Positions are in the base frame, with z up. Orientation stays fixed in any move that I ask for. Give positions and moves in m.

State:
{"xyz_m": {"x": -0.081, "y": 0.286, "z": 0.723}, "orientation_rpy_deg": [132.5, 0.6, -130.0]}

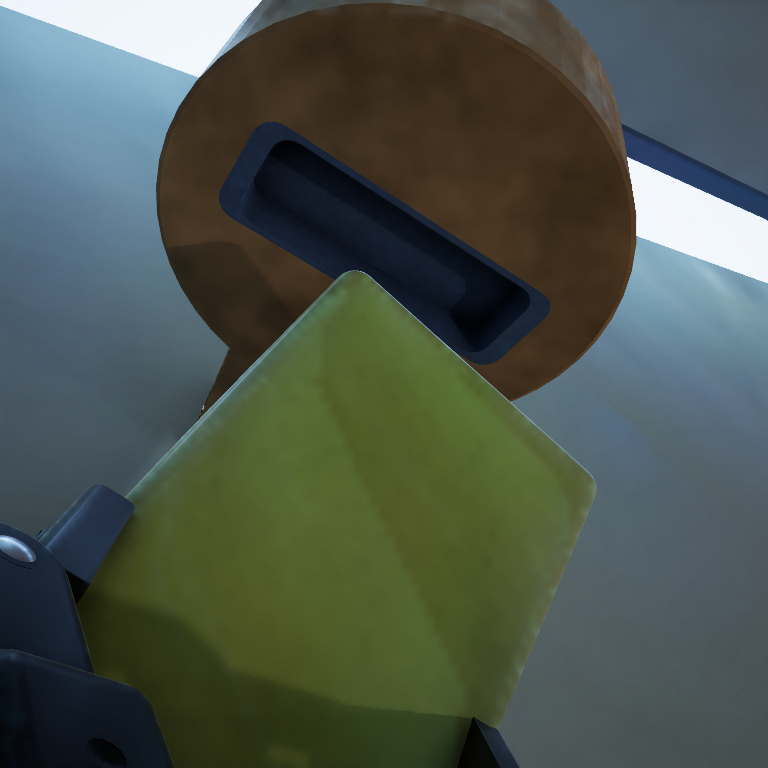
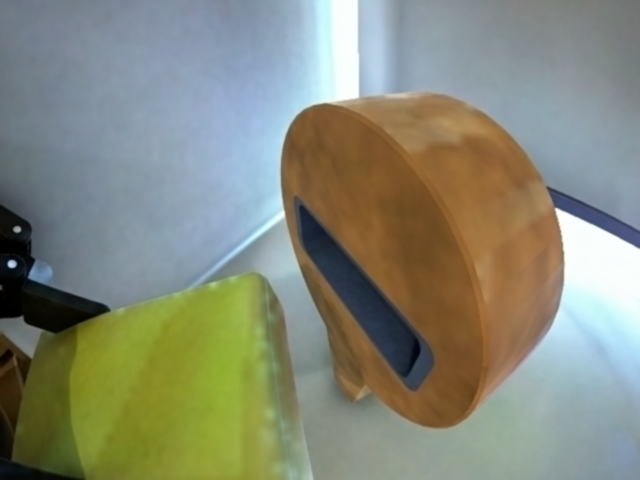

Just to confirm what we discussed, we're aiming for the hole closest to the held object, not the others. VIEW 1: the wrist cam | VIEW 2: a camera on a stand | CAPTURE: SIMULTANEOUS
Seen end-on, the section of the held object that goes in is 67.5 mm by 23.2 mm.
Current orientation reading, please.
[132.5, 0.6, -130.0]
